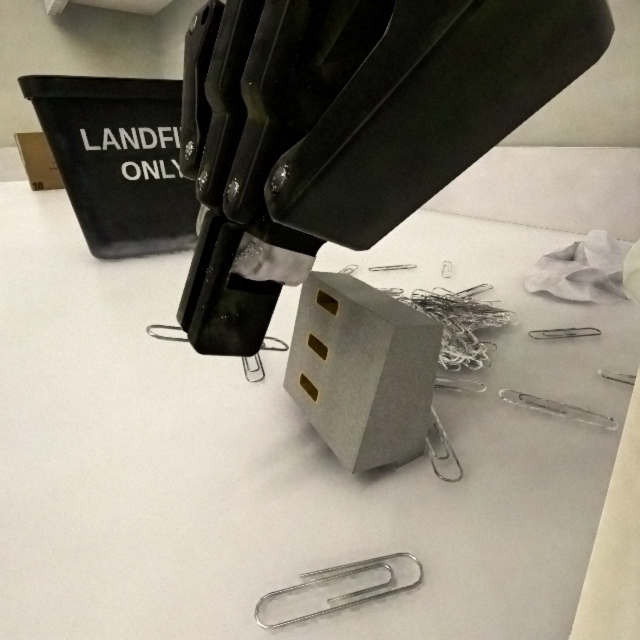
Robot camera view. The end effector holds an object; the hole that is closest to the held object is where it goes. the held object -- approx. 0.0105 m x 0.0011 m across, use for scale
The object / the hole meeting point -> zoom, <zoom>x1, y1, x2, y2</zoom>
<zoom>230, 250, 370, 390</zoom>
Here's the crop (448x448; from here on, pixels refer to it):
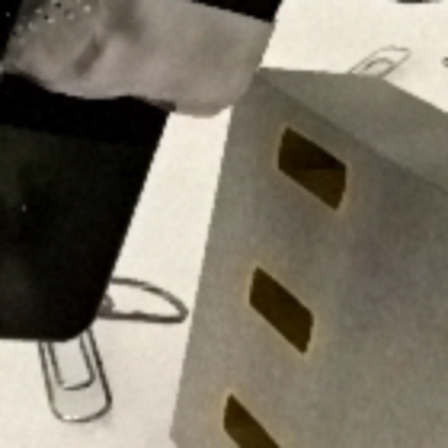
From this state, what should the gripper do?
Swing the object's tail end 7 degrees down in the image and 11 degrees away from the camera, pivoting on its leading end. Move the object 4.5 mm away from the camera. Then push it straight in.
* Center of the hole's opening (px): (279, 308)
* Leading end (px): (181, 303)
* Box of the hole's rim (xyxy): [247, 262, 315, 357]
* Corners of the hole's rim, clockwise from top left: (255, 262), (315, 315), (305, 357), (247, 302)
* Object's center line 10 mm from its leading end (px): (109, 297)
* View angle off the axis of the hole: 59 degrees
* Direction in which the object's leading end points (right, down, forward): [0.73, 0.12, 0.67]
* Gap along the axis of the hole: 15.9 mm
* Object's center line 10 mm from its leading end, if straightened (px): (100, 307)
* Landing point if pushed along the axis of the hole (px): (298, 297)
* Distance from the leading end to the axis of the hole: 4.7 mm
